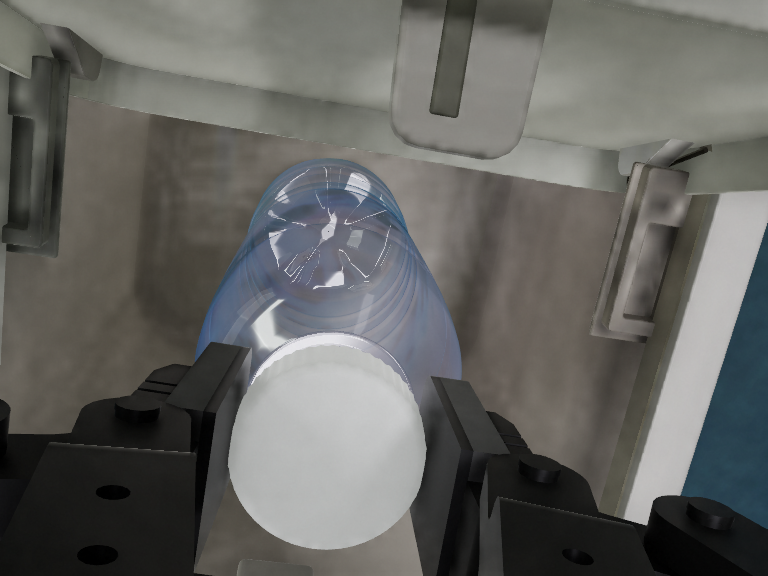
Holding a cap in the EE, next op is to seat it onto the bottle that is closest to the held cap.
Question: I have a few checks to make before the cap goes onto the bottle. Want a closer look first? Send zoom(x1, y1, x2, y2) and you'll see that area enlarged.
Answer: zoom(170, 266, 480, 576)
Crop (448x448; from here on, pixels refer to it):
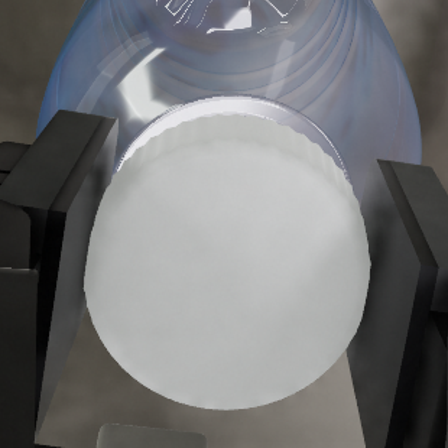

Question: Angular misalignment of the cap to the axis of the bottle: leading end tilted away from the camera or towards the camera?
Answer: Away

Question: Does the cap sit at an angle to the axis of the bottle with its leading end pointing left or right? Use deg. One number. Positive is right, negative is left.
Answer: +1
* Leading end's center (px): [229, 244]
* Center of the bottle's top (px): [231, 213]
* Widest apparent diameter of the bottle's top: 250 px
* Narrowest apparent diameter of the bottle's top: 225 px
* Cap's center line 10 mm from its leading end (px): [228, 278]
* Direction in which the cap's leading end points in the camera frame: [-0.05, -0.18, 0.98]
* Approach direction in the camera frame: [-0.07, -0.29, 0.96]
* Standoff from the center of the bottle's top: 8 mm
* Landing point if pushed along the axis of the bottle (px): [229, 213]
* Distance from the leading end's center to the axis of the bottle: 0 mm
